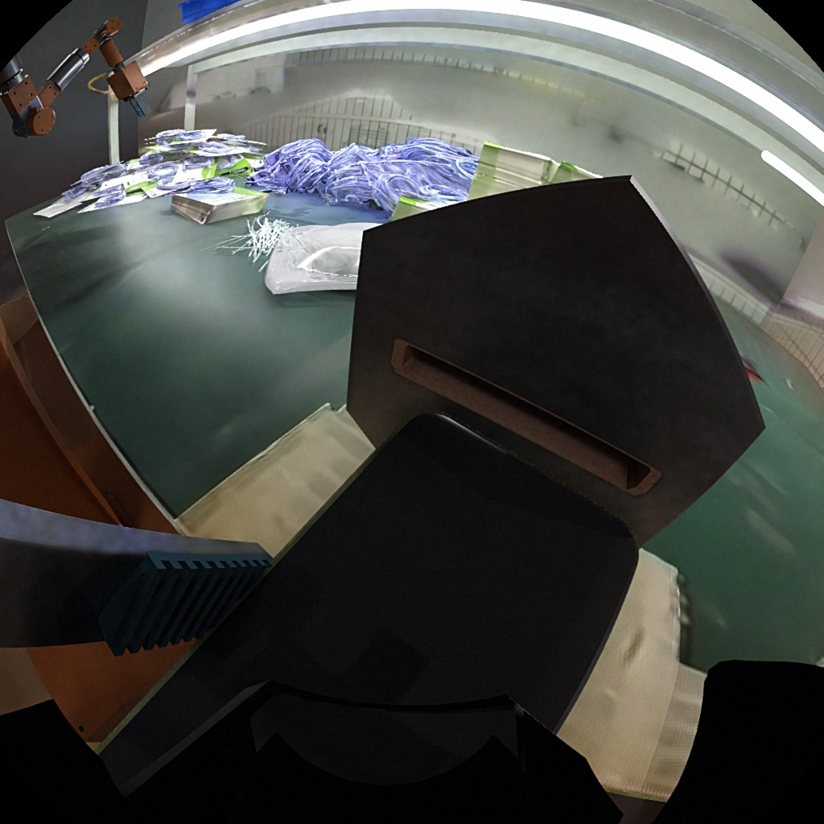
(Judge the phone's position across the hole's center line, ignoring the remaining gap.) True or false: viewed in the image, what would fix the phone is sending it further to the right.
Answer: False
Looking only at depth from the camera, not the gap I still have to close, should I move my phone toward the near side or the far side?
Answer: Toward the near side.
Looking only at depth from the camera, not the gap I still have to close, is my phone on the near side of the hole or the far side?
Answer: It's on the far side.
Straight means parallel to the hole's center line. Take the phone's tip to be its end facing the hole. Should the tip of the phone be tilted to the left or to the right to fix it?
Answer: The tip should be tilted to the left.
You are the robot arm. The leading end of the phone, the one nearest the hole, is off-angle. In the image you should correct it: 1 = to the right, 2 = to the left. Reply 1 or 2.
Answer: 2
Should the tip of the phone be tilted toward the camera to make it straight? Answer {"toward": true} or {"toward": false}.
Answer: {"toward": false}
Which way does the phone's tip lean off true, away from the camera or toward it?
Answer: Toward
